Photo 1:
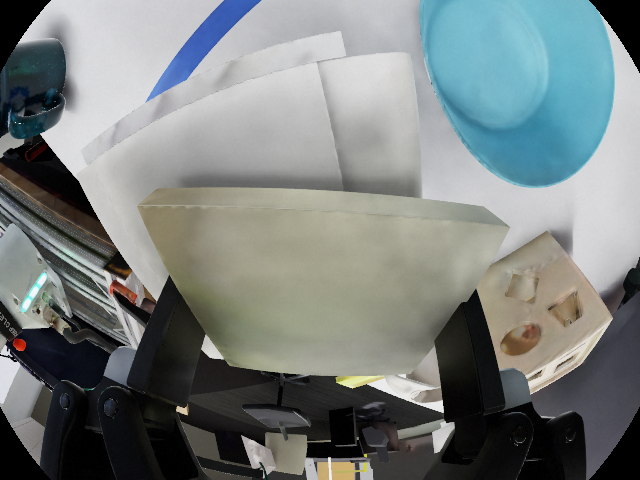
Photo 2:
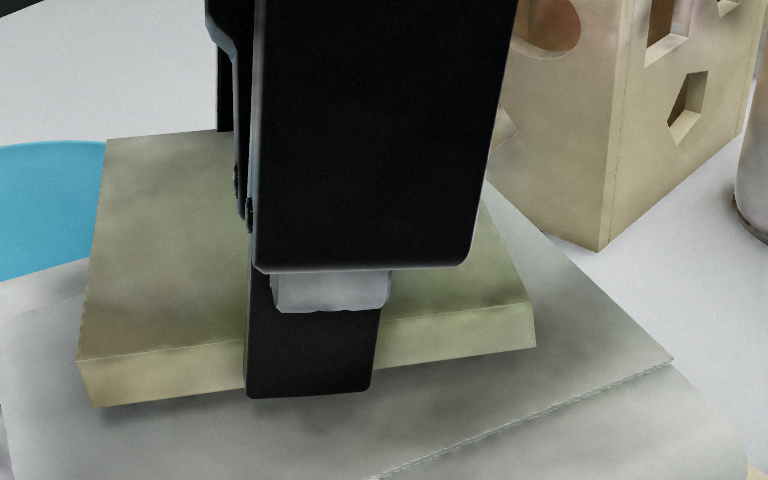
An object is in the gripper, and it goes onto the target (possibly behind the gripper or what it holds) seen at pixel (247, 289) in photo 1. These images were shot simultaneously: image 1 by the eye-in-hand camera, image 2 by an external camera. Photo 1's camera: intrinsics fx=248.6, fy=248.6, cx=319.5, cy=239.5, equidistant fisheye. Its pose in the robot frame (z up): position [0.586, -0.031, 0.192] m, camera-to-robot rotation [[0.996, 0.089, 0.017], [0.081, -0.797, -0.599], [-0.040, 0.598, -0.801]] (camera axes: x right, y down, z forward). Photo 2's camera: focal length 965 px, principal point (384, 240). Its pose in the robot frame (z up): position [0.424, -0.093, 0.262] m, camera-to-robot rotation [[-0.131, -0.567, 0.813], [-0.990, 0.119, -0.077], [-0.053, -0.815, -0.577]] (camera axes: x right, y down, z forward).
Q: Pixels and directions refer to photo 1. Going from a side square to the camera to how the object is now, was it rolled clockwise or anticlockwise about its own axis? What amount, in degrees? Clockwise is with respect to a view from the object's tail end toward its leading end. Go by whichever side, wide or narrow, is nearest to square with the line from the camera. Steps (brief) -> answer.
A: Across its leading end, its midline runs from (202, 296) to (436, 304)
Square to the camera, that would run from (202, 294) to (436, 305)
So it's rolled about 1° anticlockwise
=> 1 degree anticlockwise
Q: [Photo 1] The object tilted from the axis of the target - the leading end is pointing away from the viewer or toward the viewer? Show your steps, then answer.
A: If it were straight, the object would be seen about 52° from end-on
It's seen about 55° from end-on
Its tail end leans 55 - 52 = 3° away from the viewer, so its leading end points toward the viewer
=> toward
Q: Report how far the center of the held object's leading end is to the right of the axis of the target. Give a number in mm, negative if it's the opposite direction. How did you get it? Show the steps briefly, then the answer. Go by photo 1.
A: Leading end at (318, 305), target at (247, 289)
Gap along the axis ≈ 3.7 mm
Pushed straight on, it lands at (319, 296)
Its miss has a component of 72.4 px to the right
Scale that way ≈ 3.13 px/mm
Offset = 72.4 / 3.13 = 23.1 mm
=> 23.1
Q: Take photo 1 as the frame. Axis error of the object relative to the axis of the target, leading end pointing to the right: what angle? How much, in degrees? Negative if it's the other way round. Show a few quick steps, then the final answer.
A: Leading end at (318, 305)
10 mm back along its center line: (317, 333)
If it were straight, that would be at (317, 332)
The difference has a component of 0.6 px to the right
At about 3.5 px/mm, that's 0.6 / 3.5 = 0.2 mm
Its tail end leans asin(0.2 / 10) = 1° that way, so its leading end points to the left
=> -1
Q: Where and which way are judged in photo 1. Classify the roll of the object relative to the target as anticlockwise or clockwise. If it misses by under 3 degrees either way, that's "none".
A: clockwise
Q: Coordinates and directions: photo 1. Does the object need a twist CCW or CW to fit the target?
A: It needs a 13° twist CCW.
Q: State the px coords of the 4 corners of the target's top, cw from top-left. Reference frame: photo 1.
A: (88, 162), (318, 59), (371, 360), (232, 364)
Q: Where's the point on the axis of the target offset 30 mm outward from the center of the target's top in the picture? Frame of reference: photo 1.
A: (222, 373)
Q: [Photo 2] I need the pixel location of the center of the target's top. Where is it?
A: (312, 338)
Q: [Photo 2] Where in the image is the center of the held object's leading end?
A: (301, 252)
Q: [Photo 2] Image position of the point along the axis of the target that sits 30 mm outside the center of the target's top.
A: (296, 207)
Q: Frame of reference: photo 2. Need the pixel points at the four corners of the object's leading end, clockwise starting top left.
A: (106, 178), (443, 144), (550, 345), (91, 409)
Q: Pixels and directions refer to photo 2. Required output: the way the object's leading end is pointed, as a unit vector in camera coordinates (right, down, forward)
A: [0.00, 0.83, 0.57]
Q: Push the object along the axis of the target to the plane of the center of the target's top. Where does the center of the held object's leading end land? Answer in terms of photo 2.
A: (302, 266)
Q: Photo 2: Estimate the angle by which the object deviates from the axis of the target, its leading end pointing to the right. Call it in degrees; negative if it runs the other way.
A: -3
